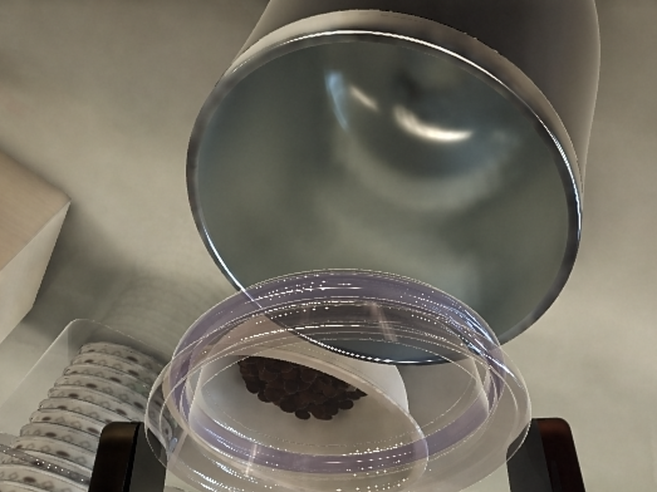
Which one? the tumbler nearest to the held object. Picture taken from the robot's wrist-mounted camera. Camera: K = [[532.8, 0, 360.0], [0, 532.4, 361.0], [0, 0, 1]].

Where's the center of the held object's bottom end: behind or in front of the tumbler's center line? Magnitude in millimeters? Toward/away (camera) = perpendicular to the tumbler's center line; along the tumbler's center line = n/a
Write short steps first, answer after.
Leading end at (339, 379), tumbler at (371, 243)
Gap along the axis ≈ 14.9 mm
Pushed straight in, it lands at (355, 332)
Its miss has a component of 88.4 px away from the viewer
Scale that way ≈ 3.13 px/mm
Offset = 88.4 / 3.13 = 28.2 mm
So: behind, 28.2 mm
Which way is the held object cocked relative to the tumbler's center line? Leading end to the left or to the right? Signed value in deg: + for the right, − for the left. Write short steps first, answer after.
Leading end at (339, 379)
10 mm back along its center line: (340, 417)
If it were straight, that would be at (327, 416)
The difference has a component of 12.7 px to the right
At about 4.62 px/mm, that's 12.7 / 4.62 = 2.7 mm
Its back end leans asin(2.7 / 10) = 16° that way, so its leading end points to the left
So: -16
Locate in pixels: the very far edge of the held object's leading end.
(316, 451)
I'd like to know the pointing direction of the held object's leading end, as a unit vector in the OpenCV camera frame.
[-0.05, -0.80, 0.60]
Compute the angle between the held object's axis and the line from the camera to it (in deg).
55°
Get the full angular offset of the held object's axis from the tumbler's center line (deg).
16°
